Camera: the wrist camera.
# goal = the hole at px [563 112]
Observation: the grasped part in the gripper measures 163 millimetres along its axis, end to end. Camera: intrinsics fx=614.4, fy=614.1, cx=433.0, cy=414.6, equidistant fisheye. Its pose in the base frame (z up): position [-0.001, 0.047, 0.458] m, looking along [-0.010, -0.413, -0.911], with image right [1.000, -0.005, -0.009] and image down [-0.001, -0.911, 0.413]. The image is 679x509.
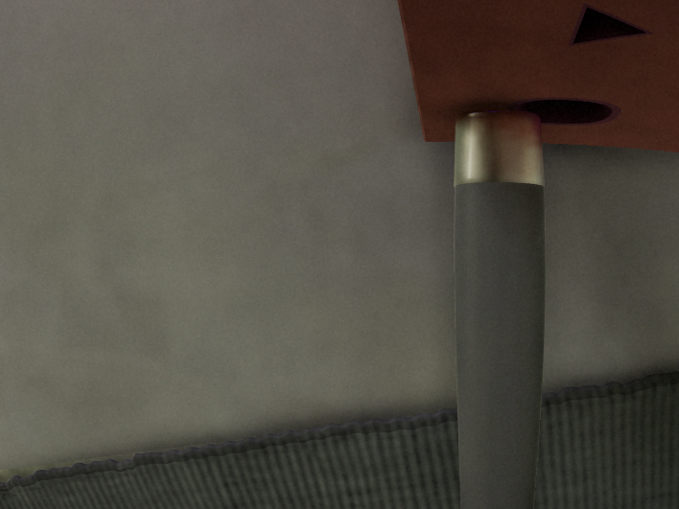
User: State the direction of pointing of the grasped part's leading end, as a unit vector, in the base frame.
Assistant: [0.00, 0.97, -0.22]
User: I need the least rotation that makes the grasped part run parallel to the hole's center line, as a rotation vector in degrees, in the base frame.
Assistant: [-4, 0, 0]
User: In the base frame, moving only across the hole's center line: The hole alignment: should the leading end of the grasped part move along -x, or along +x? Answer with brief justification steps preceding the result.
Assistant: Move right ≈ 10.9 mm, along [0.99, 0.05, 0.15]
Move to the far side ≈ 0.4 mm, along [0.15, -0.29, -0.94]
x: 10.9 × 0.99 + 0.4 × 0.15 = 10.9 mm
Answer: +x
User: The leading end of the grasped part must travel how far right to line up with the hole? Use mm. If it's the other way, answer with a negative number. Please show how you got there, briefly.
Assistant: Leading end at x=498, y=115, hole at x=563, y=112
Gap along the axis ≈ 0.7 mm
Pushed straight in, it lands at x=497, y=111
Its miss has a component of 65.4 px left
Scale that way ≈ 5.97 px/mm
Offset = 65.4 / 5.97 = 11.0 mm
Answer: +11.0
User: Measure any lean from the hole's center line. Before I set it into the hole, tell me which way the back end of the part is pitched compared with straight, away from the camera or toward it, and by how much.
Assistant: Away from the camera by 4°
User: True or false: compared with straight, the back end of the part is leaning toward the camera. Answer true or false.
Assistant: false
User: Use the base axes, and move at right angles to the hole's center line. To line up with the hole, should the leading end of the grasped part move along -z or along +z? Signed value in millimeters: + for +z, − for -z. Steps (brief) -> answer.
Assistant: Move right ≈ 10.9 mm, along [0.99, 0.05, 0.15]
Move to the far side ≈ 0.4 mm, along [0.15, -0.29, -0.94]
z: 10.9 × 0.15 + 0.4 × -0.94 = 1.3 mm
Answer: +1.3
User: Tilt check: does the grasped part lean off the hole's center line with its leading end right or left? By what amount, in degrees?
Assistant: 0°
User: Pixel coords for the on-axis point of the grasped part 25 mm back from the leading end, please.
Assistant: x=499, y=260
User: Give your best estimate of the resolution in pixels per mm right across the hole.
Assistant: 5.9
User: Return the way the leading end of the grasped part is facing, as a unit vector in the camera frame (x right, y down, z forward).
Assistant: [-0.01, -0.98, -0.20]
